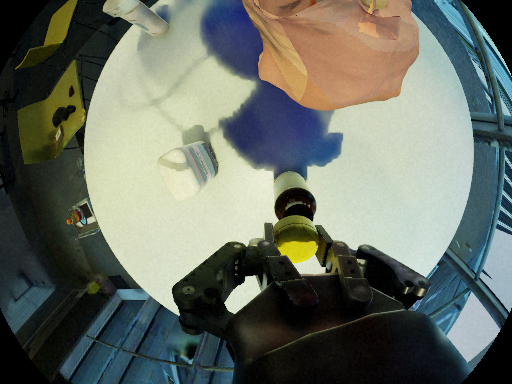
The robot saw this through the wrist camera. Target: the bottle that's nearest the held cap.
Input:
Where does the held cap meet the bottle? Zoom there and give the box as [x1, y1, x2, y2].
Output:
[250, 180, 350, 280]
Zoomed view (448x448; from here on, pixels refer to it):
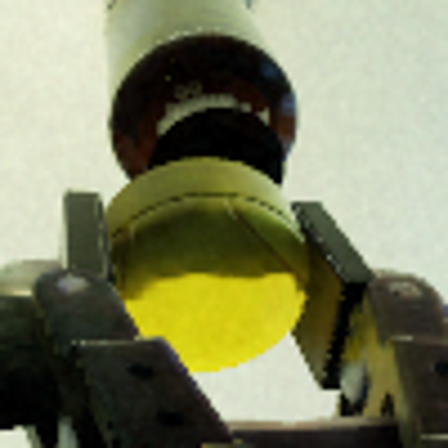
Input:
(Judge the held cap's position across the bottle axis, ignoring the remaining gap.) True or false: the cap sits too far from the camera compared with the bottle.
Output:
False
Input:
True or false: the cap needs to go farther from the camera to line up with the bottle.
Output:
True
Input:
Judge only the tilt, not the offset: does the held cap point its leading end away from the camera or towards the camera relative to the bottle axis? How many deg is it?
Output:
7° towards
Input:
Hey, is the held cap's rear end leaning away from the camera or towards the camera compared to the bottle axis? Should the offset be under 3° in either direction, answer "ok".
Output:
Away
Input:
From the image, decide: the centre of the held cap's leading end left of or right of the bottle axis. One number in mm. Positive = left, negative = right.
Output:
7.9
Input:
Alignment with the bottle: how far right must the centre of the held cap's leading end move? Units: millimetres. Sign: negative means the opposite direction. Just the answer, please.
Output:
7.9
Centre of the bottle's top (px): [217, 171]
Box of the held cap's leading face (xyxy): [93, 158, 294, 317]
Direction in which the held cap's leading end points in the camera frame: [0.05, -0.44, 0.90]
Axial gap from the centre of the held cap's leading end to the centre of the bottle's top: 33.7 mm
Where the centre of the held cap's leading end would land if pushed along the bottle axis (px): [180, 164]
